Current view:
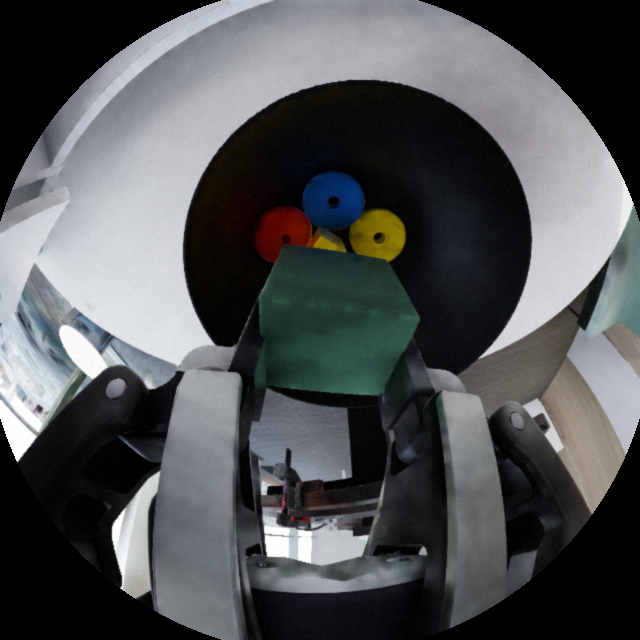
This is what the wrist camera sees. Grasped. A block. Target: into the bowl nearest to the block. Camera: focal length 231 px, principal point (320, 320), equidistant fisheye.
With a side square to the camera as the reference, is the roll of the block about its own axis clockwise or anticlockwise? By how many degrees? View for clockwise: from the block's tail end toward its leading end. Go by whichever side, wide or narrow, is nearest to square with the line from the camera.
11.5° clockwise

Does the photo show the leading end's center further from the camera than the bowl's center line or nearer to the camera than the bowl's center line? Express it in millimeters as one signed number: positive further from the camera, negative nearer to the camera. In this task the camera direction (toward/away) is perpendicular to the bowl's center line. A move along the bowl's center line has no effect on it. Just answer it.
-12.8
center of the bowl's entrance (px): (379, 296)
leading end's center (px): (329, 288)
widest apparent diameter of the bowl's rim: 345 px
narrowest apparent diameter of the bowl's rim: 319 px
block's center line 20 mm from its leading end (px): (331, 320)
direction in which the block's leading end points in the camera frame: [0.02, -0.60, 0.80]
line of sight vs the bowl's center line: 33.4°
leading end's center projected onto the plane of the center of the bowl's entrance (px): (329, 281)
